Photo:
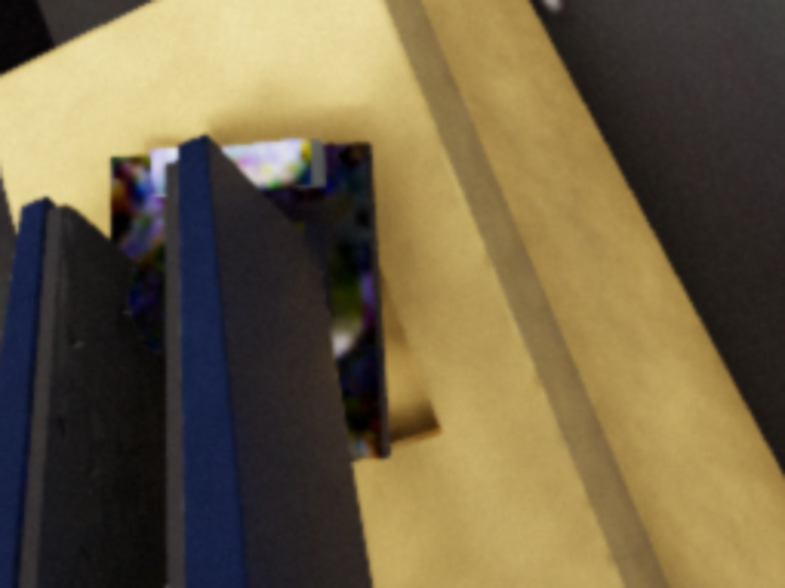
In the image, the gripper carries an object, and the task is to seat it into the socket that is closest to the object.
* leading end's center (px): (244, 294)
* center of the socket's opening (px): (257, 325)
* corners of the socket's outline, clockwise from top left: (102, 234), (332, 138), (442, 434), (183, 514)
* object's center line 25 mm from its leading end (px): (156, 301)
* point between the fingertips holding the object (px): (171, 235)
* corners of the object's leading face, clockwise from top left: (120, 158), (371, 143), (391, 456), (123, 439)
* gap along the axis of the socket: 4 mm
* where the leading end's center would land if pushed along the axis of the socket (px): (256, 293)
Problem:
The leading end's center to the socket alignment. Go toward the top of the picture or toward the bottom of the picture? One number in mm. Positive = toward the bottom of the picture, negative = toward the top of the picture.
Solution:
4
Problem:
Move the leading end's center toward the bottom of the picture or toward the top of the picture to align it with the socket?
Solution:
down
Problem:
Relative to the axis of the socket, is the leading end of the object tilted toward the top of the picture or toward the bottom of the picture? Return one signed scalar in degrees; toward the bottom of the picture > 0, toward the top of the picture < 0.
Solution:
1
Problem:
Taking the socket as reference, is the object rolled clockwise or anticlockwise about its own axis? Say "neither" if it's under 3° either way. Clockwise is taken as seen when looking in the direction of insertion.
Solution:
clockwise
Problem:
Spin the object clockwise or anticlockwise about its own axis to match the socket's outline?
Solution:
anticlockwise
